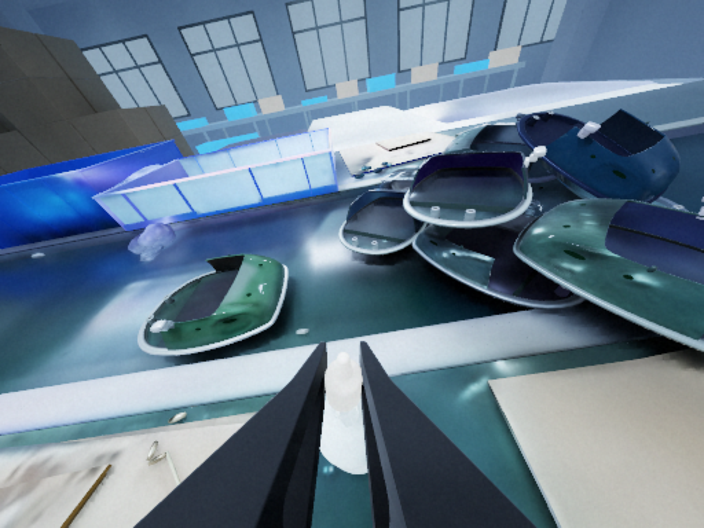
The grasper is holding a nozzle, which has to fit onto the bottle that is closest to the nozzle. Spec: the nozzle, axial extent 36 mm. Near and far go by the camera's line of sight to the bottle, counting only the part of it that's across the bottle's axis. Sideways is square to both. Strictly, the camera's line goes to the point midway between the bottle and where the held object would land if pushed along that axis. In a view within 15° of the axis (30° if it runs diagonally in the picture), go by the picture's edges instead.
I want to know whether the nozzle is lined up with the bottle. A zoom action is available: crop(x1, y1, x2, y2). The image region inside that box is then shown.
crop(250, 340, 390, 480)
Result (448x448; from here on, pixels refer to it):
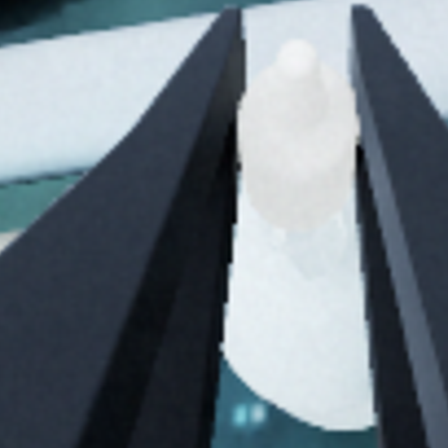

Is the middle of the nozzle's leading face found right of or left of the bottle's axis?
right

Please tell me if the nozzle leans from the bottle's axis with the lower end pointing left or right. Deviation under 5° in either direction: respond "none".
left

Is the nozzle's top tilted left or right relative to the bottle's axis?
right

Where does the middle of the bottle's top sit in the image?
(294, 208)

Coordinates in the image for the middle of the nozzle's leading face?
(298, 165)

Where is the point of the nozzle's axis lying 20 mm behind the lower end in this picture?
(294, 109)

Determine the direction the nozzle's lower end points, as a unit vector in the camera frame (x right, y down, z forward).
[0.00, 0.76, 0.65]

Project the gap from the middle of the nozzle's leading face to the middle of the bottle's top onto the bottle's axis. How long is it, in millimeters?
17.8 mm

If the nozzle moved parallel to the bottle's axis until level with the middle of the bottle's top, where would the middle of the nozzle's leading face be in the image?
(317, 201)

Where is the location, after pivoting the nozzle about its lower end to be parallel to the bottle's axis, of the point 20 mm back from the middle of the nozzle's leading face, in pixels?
(271, 112)
